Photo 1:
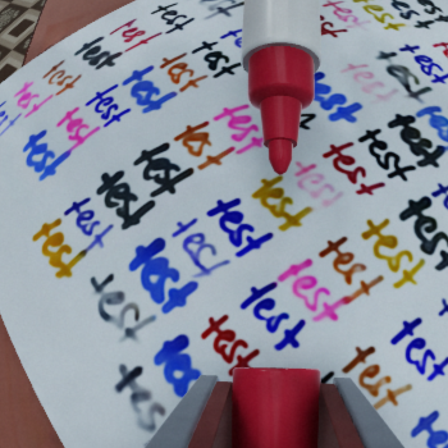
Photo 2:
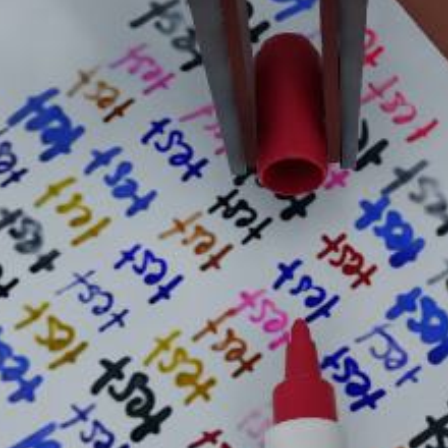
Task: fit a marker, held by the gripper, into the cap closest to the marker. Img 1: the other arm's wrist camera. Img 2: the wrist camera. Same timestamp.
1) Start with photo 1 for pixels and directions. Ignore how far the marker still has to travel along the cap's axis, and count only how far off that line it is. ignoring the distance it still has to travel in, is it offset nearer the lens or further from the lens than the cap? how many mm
nearer the lens, 4 mm
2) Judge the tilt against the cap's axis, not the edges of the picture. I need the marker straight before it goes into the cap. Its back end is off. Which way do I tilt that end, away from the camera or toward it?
Away from the camera.
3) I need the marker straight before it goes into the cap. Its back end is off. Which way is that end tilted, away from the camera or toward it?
Toward the camera.
